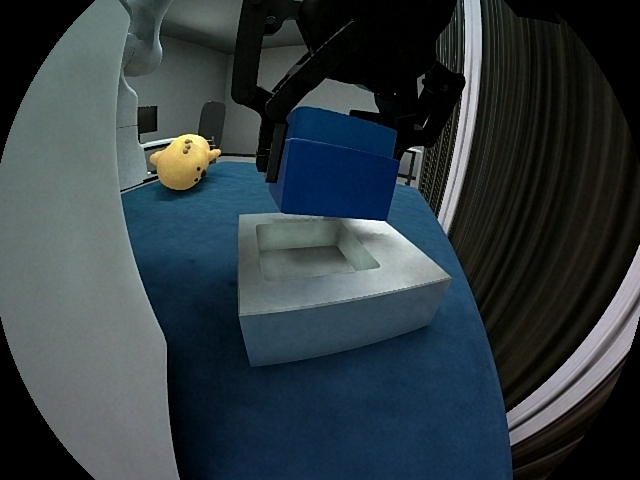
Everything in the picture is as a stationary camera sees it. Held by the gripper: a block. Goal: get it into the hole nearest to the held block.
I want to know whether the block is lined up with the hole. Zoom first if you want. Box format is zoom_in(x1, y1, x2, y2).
zoom_in(180, 100, 460, 380)
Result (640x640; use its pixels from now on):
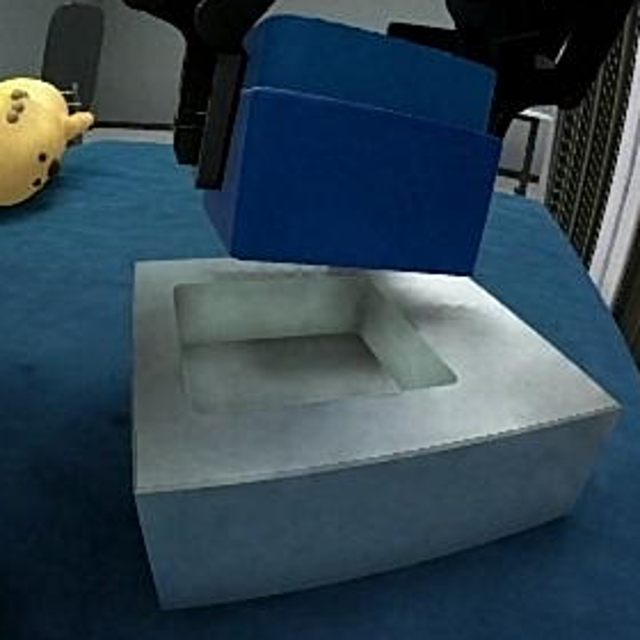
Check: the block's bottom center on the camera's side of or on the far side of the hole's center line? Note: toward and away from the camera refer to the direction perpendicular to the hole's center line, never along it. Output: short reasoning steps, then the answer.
Bottom at (323, 235), hole at (299, 328)
Gap along the axis ≈ 21.7 mm
Pushed straight in, it lands at (317, 302)
Its miss has a component of 27.2 px away from the camera
Scale that way ≈ 1.56 px/mm
Offset = 27.2 / 1.56 = 17.4 mm
Answer: Far side
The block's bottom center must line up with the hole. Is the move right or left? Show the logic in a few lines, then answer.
Bottom at (323, 235), hole at (299, 328)
Gap along the axis ≈ 21.7 mm
Pushed straight in, it lands at (317, 302)
Its miss has a component of 15.7 px right
Scale that way ≈ 3.41 px/mm
Offset = 15.7 / 3.41 = 4.6 mm
Answer: Left
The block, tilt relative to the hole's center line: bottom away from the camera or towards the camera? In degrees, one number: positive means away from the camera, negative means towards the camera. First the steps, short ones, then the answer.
If it were straight, the block would be seen about 72° from end-on
It's seen about 78° from end-on
Its top leans 78 - 72 = 6° away from the camera, so its bottom points towards the camera
Answer: -6
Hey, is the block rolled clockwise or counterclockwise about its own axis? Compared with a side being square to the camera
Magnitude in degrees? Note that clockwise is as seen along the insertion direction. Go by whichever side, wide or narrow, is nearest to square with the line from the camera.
21° counterclockwise
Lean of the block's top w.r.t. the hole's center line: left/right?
Right
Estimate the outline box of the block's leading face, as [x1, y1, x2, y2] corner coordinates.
[200, 204, 477, 278]
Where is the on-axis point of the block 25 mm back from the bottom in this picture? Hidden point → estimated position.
(338, 150)
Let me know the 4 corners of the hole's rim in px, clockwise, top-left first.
(172, 284), (365, 275), (462, 383), (189, 415)
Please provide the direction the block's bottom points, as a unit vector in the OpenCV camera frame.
[-0.16, 0.92, 0.36]
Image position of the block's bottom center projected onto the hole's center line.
(305, 255)
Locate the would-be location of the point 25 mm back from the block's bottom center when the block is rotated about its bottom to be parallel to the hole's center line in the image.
(332, 151)
